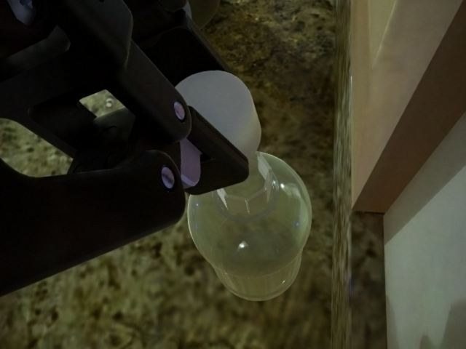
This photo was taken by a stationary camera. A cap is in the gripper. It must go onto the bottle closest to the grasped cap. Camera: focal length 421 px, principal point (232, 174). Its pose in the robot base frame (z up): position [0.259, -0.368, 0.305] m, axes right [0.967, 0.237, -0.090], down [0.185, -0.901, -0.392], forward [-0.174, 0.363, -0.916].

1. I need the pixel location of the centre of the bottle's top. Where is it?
(242, 173)
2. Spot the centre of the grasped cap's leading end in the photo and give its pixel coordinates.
(219, 136)
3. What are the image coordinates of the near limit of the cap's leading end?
(227, 173)
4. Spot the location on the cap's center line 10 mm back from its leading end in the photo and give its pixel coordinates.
(212, 121)
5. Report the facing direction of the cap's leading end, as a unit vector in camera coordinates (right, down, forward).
[0.19, 0.39, 0.90]
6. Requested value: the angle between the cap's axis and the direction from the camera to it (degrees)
31
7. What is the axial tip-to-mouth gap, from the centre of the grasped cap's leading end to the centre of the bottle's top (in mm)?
23.7
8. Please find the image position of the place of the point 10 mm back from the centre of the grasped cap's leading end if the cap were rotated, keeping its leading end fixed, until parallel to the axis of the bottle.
(215, 121)
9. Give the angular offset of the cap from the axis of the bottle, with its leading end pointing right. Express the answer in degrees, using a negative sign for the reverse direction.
5
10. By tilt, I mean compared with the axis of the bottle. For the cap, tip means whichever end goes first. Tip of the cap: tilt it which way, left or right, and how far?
5° to the left
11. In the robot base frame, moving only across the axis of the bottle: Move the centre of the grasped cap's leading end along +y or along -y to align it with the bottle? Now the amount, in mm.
2.2 mm -y
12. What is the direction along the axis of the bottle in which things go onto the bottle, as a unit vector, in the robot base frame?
[0.00, 0.00, -1.00]
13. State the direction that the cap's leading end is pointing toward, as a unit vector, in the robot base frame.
[0.09, 0.02, -1.00]
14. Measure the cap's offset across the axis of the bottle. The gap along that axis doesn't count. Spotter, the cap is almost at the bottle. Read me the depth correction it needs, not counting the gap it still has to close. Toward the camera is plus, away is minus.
+4.8 mm
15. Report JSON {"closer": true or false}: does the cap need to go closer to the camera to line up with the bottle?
{"closer": true}
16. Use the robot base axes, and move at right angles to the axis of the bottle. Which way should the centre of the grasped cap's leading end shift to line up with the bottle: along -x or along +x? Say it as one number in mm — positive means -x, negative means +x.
-6.6
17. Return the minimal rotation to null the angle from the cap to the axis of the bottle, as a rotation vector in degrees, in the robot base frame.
[-1, 5, 0]
